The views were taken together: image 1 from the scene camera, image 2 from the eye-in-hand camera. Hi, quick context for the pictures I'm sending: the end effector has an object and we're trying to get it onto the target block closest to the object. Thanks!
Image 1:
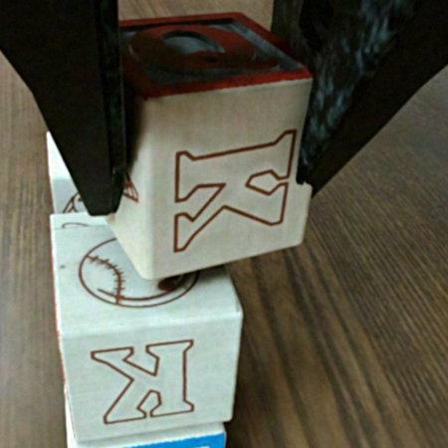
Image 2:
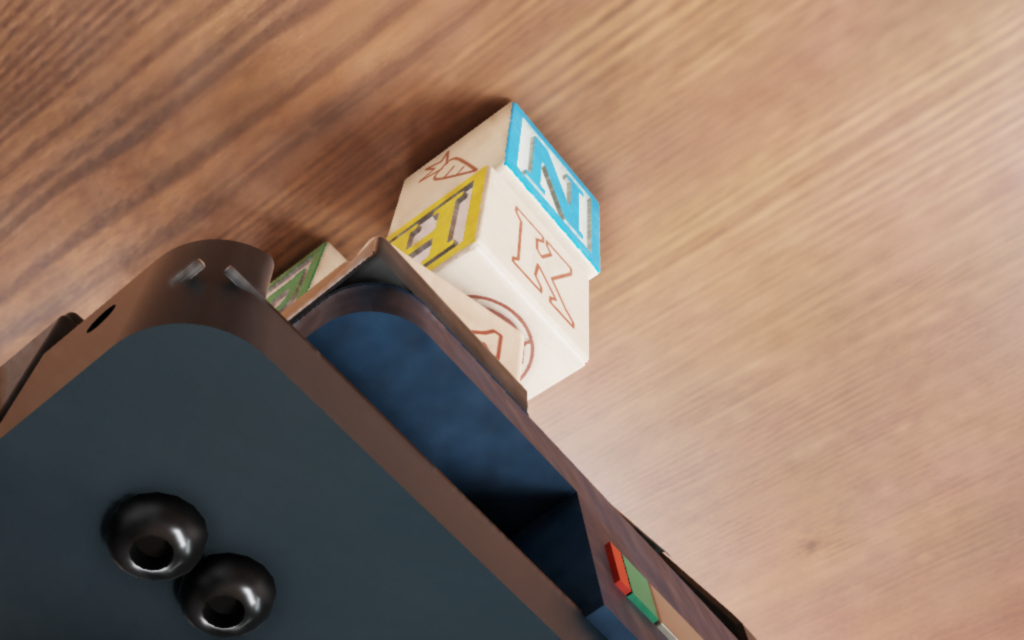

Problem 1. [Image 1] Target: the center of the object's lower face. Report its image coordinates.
(191, 217)

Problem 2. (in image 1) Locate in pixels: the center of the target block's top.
(141, 265)

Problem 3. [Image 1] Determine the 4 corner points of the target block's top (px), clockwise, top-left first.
(49, 225), (207, 213), (245, 311), (55, 332)

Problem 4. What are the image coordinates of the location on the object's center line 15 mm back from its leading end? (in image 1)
(195, 139)

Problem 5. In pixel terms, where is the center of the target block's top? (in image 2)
(467, 348)

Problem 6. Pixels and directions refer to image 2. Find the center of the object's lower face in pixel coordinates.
(400, 344)

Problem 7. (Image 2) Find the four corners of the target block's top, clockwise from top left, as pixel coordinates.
(342, 332), (476, 239), (591, 364), (459, 445)

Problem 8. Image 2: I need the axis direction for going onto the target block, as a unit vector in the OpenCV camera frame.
[0.06, -0.55, 0.84]

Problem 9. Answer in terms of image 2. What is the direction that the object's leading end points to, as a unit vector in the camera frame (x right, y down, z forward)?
[0.07, -0.54, 0.84]

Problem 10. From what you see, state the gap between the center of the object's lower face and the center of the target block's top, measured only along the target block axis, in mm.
5.8

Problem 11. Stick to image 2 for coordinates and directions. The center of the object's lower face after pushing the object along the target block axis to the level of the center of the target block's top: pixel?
(405, 324)

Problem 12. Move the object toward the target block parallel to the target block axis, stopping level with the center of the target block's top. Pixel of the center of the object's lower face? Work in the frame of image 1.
(191, 243)

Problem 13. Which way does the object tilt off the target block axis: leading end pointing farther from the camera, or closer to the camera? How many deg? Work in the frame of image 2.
0°

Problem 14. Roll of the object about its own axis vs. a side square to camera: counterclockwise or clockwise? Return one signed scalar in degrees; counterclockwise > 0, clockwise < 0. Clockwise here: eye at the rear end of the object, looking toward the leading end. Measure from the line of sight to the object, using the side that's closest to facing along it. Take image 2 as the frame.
-22

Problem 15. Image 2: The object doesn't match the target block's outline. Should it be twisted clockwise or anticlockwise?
clockwise

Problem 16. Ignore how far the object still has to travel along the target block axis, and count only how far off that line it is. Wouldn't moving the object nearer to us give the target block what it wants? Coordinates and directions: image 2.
No

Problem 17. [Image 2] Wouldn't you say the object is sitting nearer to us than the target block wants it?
Yes

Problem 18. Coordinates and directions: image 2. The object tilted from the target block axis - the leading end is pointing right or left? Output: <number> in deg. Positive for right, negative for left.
1
